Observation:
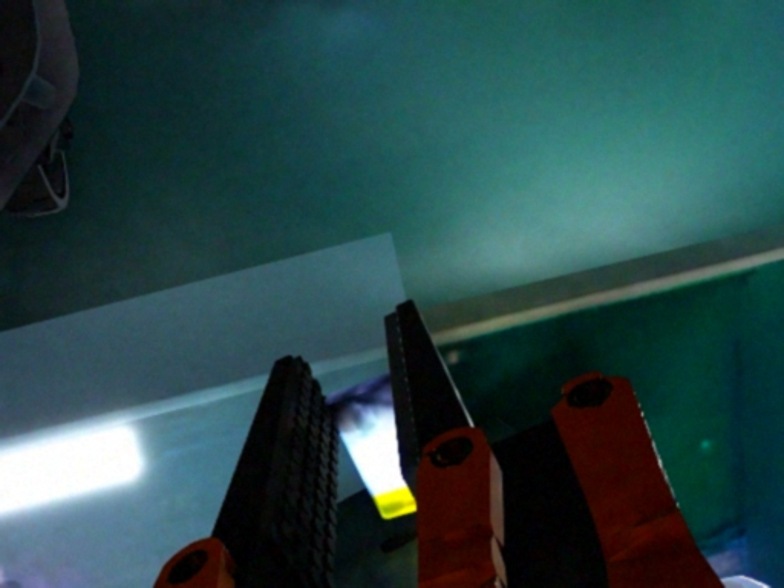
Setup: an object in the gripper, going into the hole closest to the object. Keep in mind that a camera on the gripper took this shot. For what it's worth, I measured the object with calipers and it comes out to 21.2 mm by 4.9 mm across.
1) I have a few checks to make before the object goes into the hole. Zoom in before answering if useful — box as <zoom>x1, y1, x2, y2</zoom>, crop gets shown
<zoom>270, 338, 520, 588</zoom>
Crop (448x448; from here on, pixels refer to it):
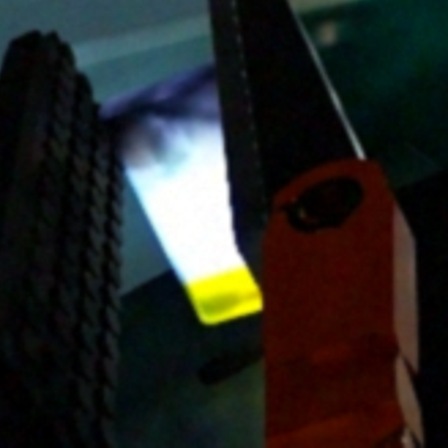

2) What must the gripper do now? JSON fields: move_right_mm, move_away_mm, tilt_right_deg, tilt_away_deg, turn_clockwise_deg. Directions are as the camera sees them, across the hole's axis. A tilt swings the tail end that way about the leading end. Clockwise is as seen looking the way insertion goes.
{"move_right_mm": -2.5, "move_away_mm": 2.0, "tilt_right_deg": 1, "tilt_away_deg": -4, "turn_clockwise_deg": -30}

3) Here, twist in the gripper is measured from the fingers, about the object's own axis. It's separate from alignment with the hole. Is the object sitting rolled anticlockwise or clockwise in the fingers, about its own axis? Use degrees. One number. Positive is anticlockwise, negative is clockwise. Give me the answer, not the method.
-14

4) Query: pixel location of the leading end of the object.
[276, 301]

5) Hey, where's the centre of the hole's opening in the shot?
[272, 338]

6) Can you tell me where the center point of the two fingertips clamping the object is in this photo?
[166, 63]

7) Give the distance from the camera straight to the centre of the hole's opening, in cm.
17.9 cm

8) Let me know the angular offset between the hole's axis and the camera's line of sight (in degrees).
59

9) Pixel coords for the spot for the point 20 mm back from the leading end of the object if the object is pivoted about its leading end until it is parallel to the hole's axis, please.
[215, 171]

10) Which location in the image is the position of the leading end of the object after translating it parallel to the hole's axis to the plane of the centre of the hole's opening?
[293, 337]
